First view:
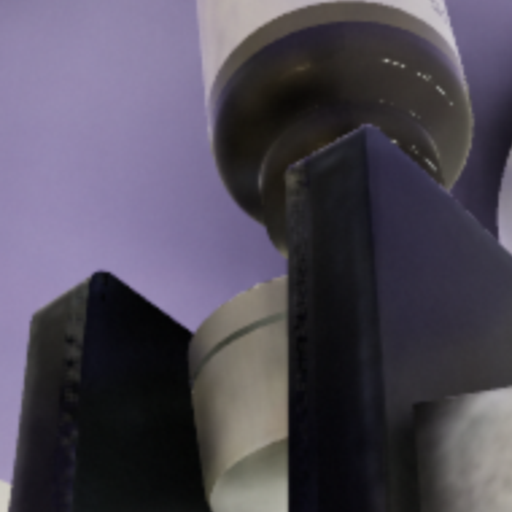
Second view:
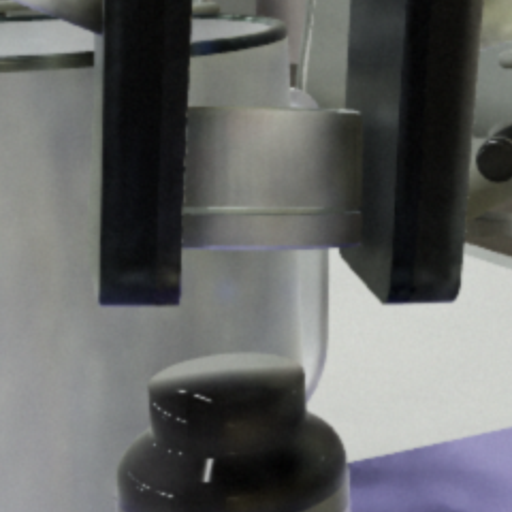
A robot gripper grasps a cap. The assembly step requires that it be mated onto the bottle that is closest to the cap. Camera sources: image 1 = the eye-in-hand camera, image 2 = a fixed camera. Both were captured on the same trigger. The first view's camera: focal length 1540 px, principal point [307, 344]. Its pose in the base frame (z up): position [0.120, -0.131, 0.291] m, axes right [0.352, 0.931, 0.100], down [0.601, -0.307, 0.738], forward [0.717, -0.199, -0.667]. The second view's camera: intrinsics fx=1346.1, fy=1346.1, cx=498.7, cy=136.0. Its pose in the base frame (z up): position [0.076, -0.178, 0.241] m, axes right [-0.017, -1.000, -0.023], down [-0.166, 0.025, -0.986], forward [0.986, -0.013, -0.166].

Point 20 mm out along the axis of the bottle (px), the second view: [216, 189]
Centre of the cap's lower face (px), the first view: [321, 341]

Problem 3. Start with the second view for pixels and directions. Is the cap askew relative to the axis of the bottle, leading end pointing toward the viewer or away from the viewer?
Toward

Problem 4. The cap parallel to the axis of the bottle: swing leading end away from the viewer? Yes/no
Yes
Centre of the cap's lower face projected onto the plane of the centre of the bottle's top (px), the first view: [303, 217]
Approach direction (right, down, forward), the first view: [-0.10, -0.74, 0.67]
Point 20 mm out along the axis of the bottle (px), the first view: [386, 385]
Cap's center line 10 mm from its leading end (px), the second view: [261, 145]
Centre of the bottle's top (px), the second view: [227, 377]
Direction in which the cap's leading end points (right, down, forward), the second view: [-0.01, 1.00, -0.02]
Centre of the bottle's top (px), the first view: [355, 212]

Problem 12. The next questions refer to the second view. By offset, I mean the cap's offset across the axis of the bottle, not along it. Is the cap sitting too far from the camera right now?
No
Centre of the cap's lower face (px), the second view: [260, 243]

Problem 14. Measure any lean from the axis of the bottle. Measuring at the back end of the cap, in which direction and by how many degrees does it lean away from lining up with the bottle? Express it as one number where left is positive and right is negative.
-4°

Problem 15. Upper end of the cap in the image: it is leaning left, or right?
right
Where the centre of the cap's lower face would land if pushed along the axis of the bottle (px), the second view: [267, 381]
